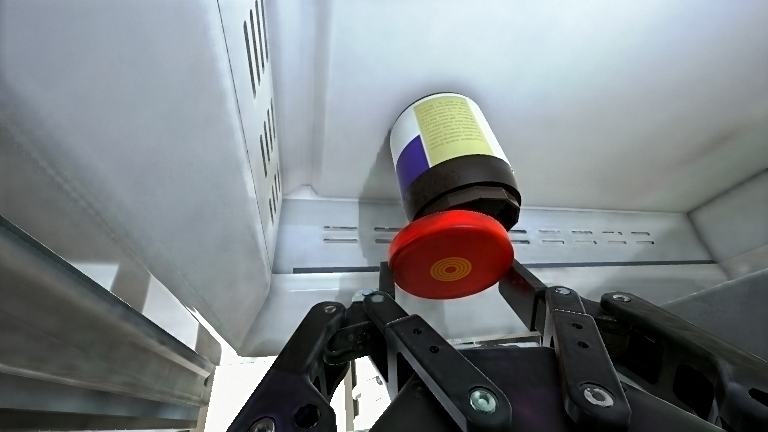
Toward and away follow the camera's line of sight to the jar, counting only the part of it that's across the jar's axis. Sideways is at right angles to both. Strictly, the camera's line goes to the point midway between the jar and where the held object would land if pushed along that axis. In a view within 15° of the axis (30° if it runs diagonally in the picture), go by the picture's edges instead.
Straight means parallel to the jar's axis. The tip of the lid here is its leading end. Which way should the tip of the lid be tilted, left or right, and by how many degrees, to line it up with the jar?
Left, 2 degrees

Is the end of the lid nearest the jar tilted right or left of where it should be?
right

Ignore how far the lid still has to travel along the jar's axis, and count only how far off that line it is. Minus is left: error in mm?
-15.3 mm

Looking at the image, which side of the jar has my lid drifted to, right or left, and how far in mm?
Left, 15.3 mm

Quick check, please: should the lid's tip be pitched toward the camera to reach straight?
Yes

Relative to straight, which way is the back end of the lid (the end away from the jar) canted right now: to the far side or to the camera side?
Camera side

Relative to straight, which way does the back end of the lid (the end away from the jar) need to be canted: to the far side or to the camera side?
Far side
